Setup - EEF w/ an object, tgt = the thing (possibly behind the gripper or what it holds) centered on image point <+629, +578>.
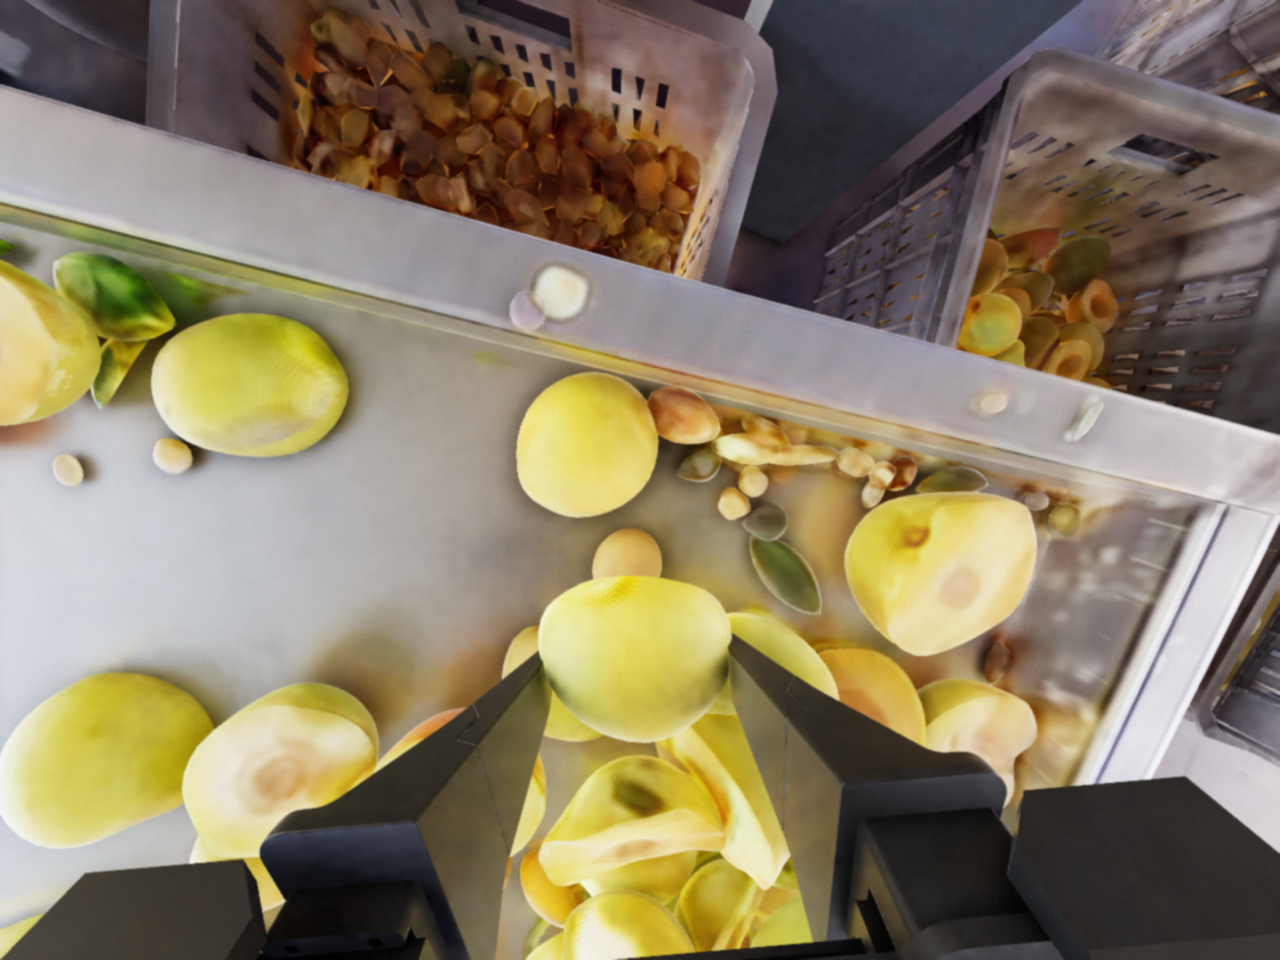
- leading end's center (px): (634, 636)
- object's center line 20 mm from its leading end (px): (636, 690)
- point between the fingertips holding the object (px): (637, 649)
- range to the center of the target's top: 18.5 cm
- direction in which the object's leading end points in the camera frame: [-0.05, -0.50, 0.86]
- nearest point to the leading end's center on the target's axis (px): (637, 617)
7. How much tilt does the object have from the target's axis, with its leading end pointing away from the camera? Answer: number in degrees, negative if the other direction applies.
-19
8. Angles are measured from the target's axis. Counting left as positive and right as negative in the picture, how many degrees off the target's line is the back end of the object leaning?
6°
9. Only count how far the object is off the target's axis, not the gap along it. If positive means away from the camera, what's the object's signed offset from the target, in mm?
+6.6 mm
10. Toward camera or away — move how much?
6.6 mm toward the camera.
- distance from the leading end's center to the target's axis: 7.1 mm
